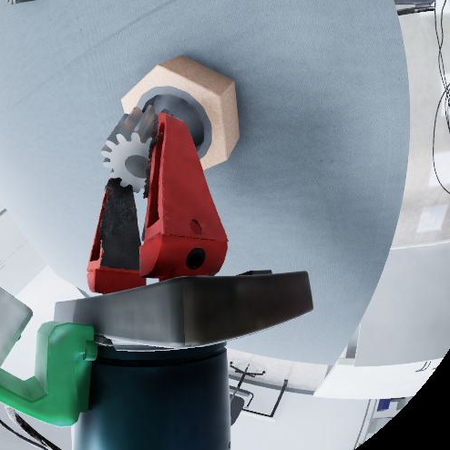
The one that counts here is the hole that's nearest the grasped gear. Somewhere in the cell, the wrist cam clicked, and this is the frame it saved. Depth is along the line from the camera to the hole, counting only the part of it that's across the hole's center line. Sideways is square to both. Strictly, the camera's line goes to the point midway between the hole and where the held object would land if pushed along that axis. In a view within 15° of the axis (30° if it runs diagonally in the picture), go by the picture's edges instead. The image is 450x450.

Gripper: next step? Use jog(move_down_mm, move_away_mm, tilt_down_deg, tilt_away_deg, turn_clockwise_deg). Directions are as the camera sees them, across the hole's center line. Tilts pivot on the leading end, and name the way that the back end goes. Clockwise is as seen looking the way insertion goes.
jog(2.8, -0.1, -15, 6, 0)
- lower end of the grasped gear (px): (153, 137)
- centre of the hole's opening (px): (170, 127)
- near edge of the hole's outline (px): (193, 107)
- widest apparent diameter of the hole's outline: 71 px
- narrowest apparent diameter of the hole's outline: 55 px
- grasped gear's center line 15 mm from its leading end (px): (145, 153)
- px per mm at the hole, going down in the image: 1.6
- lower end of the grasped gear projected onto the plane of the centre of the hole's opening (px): (167, 124)
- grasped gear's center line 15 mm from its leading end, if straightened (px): (138, 150)
